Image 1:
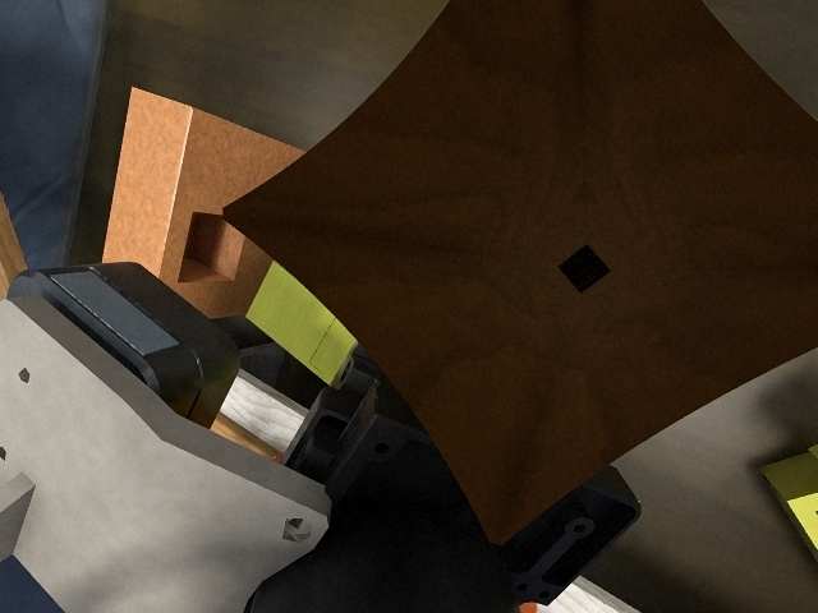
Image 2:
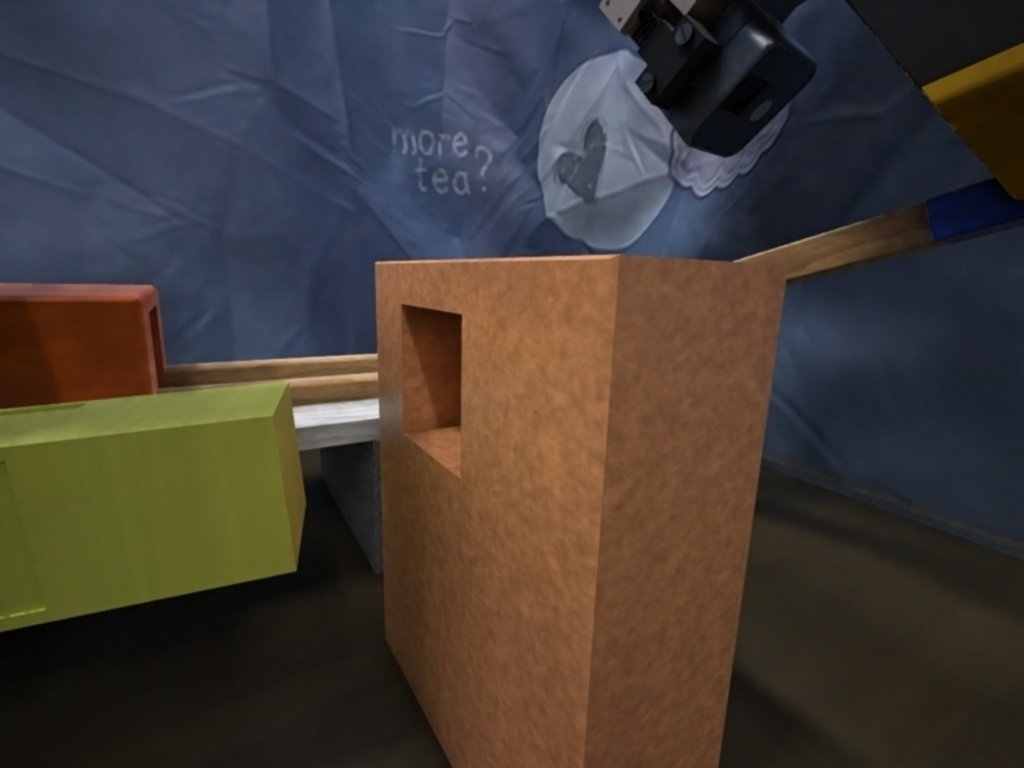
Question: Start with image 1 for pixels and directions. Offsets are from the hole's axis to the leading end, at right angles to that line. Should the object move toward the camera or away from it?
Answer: toward
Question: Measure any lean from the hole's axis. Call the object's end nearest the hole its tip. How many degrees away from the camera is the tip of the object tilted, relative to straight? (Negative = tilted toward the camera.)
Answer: -8°
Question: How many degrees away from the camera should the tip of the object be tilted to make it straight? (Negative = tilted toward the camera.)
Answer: 8°
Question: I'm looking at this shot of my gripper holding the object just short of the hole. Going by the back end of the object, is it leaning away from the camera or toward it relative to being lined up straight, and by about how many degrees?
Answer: Away from the camera, 8°
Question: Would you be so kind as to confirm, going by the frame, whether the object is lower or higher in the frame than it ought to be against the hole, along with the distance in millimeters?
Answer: Lower, 2.5 mm
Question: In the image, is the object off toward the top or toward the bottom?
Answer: Bottom
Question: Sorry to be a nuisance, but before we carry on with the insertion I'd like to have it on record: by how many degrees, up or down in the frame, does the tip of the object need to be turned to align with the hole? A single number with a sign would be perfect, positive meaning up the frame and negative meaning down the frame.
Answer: -11°
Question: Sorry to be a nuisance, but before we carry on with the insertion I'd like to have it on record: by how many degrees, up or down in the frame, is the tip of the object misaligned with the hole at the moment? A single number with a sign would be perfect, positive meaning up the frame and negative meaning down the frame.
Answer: +11°
